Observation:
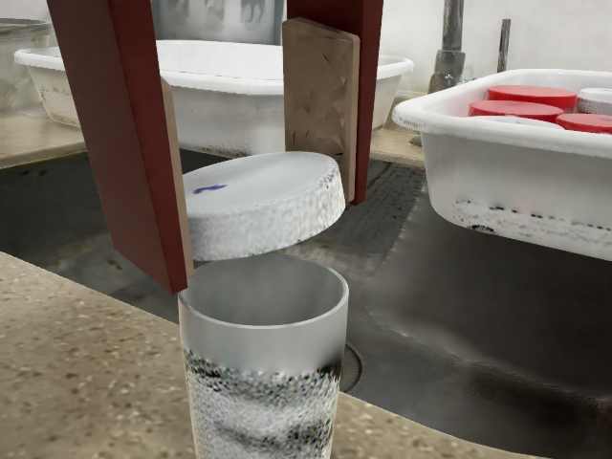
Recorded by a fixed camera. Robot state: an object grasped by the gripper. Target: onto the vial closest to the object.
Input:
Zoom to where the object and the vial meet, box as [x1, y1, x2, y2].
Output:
[80, 90, 410, 420]
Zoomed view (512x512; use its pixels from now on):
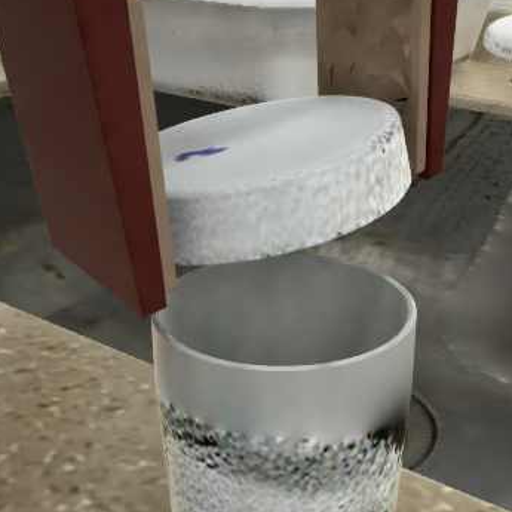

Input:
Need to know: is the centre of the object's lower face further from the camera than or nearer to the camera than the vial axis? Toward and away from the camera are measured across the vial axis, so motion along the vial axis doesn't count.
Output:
Further

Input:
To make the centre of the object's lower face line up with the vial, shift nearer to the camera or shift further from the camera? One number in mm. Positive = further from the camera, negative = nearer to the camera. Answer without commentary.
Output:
-3.1

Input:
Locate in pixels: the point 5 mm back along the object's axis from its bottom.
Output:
(258, 170)

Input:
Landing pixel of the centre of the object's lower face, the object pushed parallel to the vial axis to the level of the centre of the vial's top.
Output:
(266, 294)

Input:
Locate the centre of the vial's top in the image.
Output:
(285, 303)

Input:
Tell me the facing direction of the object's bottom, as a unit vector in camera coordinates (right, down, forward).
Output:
[0.17, 0.92, 0.35]

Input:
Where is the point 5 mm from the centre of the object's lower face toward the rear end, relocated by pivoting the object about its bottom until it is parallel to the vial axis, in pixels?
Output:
(265, 169)

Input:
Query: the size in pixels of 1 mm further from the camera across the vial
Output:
2.9

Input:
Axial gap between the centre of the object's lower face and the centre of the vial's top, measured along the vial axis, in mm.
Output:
14.6 mm

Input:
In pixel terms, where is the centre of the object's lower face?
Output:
(266, 202)

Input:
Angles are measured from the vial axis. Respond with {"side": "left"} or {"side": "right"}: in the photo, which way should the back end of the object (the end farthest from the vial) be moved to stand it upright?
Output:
{"side": "right"}

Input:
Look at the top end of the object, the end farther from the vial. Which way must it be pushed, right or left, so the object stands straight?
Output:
Right

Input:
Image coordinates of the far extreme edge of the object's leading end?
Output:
(267, 159)

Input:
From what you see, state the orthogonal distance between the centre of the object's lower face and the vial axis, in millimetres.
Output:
4.2

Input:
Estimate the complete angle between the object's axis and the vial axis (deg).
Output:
12
